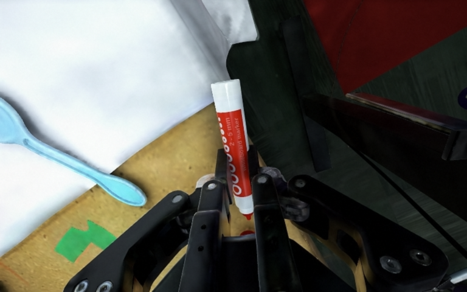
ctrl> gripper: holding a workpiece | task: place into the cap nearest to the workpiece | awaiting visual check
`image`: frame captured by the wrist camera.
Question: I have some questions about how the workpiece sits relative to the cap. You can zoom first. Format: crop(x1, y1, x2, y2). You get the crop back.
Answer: crop(200, 160, 300, 260)
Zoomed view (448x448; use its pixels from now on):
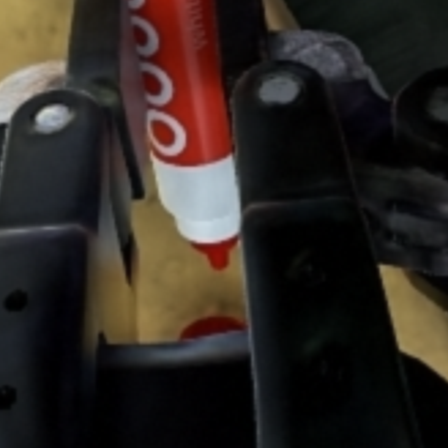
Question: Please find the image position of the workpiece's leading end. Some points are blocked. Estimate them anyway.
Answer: [219, 264]
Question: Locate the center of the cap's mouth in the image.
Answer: [219, 347]
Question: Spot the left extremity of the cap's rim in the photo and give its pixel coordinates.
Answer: [183, 346]
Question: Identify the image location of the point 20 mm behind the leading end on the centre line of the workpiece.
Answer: [203, 171]
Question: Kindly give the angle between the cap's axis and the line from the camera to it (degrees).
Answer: 46
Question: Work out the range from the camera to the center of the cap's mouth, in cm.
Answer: 18.9 cm
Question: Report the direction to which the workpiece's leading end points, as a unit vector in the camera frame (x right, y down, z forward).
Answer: [0.17, 0.92, 0.35]
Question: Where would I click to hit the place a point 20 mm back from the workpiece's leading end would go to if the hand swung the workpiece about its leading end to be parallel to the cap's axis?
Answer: [218, 169]
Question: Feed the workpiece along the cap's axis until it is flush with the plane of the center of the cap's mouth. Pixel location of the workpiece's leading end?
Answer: [220, 347]
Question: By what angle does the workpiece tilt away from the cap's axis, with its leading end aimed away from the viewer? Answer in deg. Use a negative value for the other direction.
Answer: 1
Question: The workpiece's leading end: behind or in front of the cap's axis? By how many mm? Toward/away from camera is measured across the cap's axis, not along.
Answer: 0 mm
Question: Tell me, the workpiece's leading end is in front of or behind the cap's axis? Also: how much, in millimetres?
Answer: 0 mm
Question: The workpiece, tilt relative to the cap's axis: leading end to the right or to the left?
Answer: Right
